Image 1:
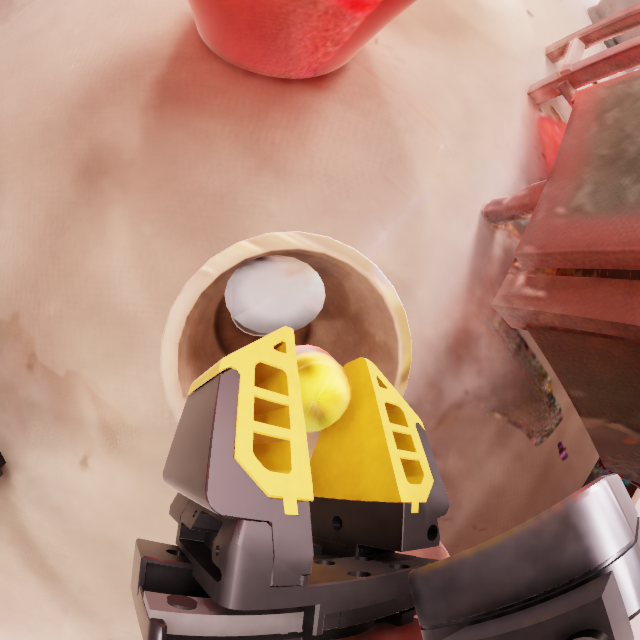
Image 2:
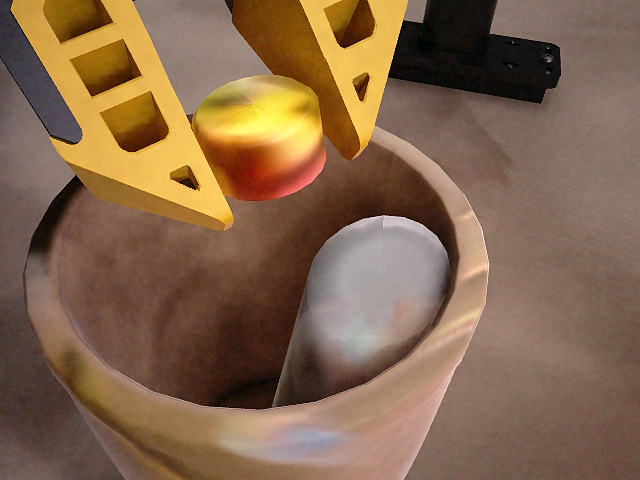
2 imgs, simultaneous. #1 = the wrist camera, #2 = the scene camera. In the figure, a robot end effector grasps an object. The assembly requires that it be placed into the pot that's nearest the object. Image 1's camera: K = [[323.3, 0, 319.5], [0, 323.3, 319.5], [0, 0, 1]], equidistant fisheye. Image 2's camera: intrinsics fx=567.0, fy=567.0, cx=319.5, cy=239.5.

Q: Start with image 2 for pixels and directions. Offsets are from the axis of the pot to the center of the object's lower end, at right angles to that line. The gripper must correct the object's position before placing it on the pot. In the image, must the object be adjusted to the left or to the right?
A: To the left

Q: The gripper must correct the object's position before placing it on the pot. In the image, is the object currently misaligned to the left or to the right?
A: To the right

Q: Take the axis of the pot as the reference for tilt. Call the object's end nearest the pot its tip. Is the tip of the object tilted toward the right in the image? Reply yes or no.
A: yes

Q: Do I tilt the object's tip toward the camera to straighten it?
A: No.

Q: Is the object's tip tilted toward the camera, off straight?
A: Yes.

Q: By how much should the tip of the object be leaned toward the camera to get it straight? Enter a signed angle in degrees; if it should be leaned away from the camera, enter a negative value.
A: -2°

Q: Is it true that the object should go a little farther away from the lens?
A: No

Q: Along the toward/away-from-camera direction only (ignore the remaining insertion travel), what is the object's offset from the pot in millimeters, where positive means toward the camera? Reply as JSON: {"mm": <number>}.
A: {"mm": -0.7}
